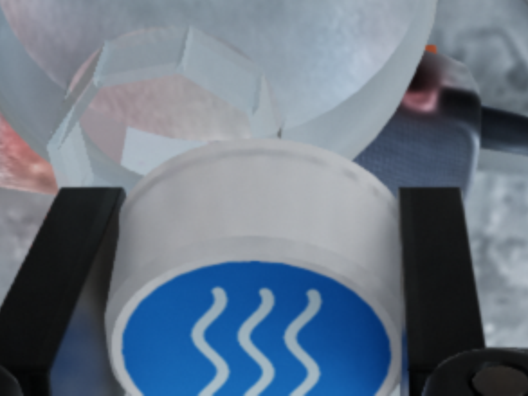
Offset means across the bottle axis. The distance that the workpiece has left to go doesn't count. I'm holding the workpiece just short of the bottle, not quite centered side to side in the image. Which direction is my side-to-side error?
Rightward.

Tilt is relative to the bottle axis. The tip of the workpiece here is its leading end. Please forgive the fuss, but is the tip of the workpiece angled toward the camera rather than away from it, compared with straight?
Yes

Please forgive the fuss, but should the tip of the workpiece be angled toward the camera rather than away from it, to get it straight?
No

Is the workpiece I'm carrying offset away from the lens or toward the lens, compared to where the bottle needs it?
It's offset away from the lens.

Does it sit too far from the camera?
Yes.

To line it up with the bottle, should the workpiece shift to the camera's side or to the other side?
the camera's side
